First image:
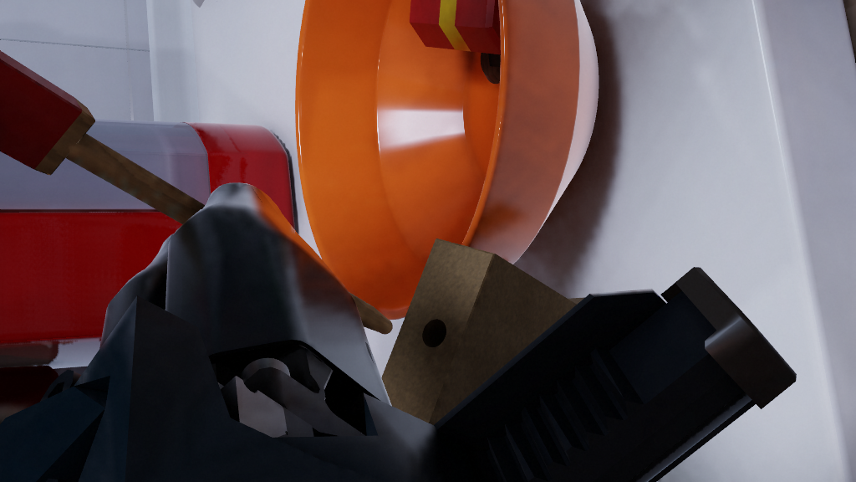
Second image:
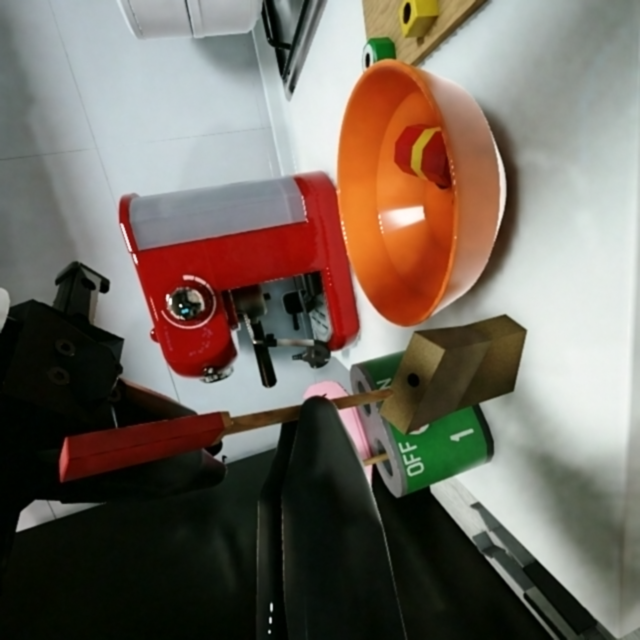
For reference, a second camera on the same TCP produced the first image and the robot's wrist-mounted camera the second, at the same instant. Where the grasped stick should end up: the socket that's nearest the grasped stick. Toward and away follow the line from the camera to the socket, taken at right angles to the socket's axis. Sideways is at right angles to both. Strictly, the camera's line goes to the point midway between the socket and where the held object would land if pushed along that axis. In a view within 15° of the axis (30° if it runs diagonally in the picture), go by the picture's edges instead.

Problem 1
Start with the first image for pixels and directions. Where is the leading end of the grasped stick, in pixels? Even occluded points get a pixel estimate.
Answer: (389, 329)
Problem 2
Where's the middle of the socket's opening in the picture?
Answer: (434, 333)
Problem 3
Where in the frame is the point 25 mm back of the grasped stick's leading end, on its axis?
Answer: (320, 288)
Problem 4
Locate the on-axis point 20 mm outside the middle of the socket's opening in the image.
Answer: (384, 310)
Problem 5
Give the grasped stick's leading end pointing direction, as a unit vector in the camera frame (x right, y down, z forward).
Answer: [0.54, 0.41, 0.73]
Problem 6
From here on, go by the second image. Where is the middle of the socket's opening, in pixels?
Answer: (413, 380)
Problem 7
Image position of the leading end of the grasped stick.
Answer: (392, 392)
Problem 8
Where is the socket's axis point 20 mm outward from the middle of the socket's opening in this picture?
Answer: (389, 387)
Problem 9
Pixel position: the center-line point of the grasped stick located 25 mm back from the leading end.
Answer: (359, 399)
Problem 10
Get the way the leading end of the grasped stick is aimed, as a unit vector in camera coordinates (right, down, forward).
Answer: [0.72, 0.04, 0.69]
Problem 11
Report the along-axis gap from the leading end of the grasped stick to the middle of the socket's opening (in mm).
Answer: 17
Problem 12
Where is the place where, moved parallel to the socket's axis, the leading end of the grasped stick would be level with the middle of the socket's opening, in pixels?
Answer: (412, 386)
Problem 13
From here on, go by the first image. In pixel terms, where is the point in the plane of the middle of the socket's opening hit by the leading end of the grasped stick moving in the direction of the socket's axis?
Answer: (431, 347)
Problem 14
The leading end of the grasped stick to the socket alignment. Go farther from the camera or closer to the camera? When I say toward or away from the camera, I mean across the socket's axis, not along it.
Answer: Farther
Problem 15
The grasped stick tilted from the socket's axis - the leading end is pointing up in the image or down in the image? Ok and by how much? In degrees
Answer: 5 degrees down
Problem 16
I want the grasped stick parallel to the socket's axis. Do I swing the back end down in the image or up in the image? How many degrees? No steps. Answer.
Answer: 5 degrees down
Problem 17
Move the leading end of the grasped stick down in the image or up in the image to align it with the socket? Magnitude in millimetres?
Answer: 3 mm up
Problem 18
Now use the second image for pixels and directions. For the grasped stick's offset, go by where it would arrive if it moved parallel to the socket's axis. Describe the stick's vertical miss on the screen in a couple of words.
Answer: Too far down
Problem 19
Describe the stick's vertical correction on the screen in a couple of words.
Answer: Move it up
